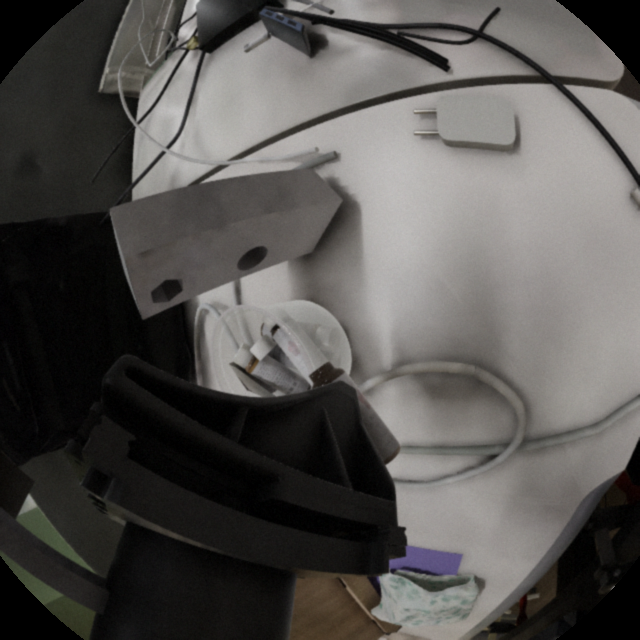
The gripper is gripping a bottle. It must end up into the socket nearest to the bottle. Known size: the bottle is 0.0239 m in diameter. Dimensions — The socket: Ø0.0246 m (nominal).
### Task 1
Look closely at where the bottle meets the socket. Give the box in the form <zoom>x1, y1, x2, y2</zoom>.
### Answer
<zoom>190, 210, 520, 540</zoom>
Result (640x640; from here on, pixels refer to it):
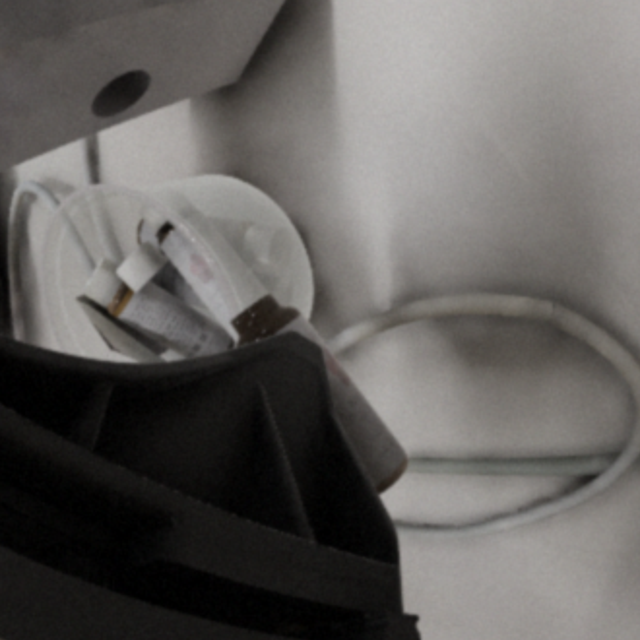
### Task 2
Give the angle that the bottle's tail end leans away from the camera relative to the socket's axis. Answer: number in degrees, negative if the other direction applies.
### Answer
-2
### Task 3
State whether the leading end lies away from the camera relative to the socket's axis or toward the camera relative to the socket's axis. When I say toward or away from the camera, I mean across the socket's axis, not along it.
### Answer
Toward
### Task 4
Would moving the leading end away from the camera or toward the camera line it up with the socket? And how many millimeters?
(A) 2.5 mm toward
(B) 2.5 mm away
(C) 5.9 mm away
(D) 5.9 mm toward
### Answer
C
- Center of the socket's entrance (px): (121, 94)
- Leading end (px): (250, 307)
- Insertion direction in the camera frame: [-0.58, -0.80, 0.17]
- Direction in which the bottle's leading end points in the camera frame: [-0.59, -0.79, 0.20]
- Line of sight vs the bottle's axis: 87°
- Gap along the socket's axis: 88.4 mm
